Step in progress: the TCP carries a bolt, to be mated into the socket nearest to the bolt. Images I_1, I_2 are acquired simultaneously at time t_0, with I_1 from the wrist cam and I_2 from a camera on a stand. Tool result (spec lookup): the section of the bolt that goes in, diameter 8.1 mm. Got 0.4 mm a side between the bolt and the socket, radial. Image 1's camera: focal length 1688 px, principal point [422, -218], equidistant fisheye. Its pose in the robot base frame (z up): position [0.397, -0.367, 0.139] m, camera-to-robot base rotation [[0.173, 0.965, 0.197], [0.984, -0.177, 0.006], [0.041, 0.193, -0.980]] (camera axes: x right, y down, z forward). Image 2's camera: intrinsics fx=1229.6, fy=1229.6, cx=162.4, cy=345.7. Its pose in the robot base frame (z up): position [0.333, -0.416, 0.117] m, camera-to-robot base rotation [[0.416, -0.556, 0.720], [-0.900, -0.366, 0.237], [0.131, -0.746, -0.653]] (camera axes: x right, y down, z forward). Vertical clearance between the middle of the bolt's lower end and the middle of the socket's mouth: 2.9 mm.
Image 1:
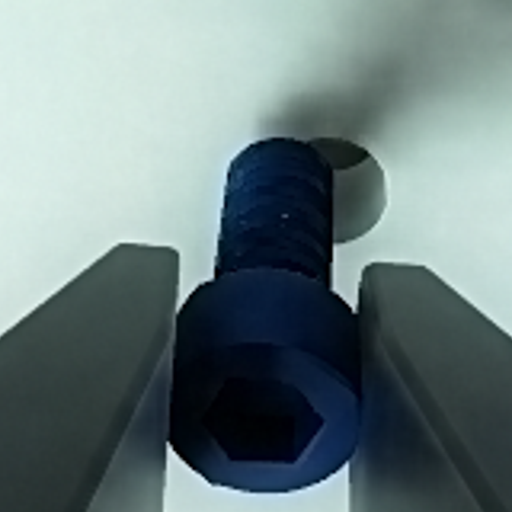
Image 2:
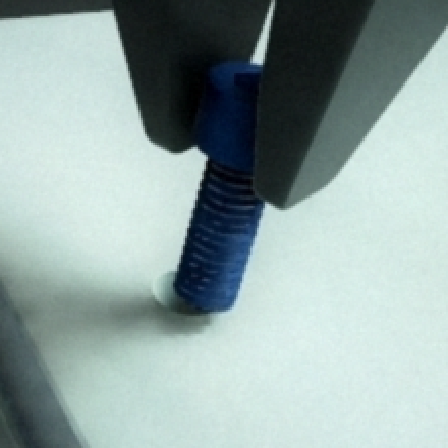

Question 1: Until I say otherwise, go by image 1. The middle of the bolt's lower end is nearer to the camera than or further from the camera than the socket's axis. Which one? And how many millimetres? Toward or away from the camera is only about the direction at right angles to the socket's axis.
2 mm nearer
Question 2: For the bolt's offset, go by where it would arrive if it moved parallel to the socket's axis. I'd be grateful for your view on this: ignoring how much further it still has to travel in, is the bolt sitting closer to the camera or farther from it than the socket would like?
closer
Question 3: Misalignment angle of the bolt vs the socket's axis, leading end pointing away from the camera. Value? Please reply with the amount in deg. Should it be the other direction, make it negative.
-8
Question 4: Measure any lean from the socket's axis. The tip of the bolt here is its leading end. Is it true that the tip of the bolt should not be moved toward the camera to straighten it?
Yes
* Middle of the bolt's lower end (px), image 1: [280, 178]
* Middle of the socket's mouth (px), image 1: [328, 192]
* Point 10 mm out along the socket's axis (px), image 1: [327, 250]
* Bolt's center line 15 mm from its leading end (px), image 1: [271, 295]
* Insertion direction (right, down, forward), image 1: [-0.04, -0.19, 0.98]
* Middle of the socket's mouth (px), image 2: [188, 291]
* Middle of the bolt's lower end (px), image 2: [204, 295]
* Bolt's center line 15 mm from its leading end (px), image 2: [233, 189]
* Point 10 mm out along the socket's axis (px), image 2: [200, 228]
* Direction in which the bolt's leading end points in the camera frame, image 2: [-0.21, 0.80, 0.56]
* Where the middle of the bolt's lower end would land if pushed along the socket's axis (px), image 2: [200, 312]
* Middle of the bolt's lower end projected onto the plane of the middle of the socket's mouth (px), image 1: [281, 163]
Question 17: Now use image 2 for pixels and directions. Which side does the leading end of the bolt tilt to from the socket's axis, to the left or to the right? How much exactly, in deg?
4° left
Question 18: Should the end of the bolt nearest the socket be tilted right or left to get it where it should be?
right
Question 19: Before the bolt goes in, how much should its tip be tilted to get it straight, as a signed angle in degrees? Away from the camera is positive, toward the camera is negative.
+7°
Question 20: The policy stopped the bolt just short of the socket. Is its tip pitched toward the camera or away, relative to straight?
Its tip is pitched toward the camera.
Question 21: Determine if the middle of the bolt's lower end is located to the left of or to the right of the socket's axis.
Right
